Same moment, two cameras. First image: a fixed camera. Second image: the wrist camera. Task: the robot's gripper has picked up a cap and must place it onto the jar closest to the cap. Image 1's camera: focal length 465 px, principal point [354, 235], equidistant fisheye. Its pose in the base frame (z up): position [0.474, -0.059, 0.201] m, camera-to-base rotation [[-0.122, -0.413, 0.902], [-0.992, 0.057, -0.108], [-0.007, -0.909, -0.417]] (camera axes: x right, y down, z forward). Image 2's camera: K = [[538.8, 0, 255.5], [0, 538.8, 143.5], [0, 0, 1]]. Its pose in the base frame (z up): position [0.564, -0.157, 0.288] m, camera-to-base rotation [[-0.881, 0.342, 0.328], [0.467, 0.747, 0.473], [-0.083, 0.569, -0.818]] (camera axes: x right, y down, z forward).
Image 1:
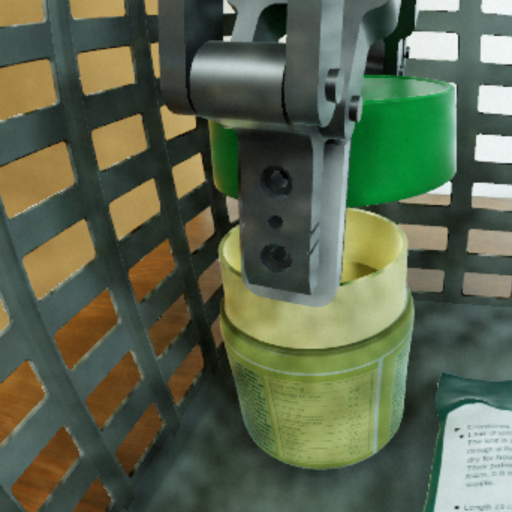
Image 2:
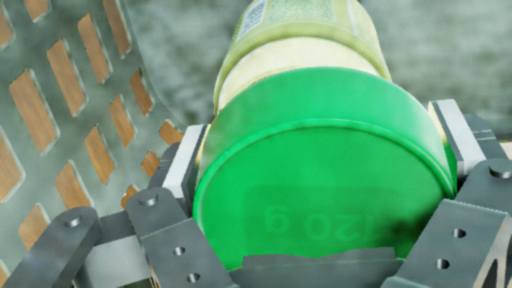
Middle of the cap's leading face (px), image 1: [334, 165]
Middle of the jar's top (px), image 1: [312, 239]
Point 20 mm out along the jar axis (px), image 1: [309, 181]
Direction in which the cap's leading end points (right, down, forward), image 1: [0.04, 0.91, 0.42]
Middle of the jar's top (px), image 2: [301, 146]
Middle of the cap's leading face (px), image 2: [320, 172]
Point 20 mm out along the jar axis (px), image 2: [300, 183]
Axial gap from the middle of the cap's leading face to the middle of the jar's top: 27.4 mm
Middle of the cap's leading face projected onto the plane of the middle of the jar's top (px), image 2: [318, 121]
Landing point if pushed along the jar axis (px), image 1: [336, 251]
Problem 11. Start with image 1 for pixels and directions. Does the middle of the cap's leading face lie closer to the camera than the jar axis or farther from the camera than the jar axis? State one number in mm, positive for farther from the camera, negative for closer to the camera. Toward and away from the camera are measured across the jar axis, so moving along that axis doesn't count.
-9.2
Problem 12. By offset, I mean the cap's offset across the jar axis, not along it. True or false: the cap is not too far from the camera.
True
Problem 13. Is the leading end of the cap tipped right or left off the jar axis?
Right
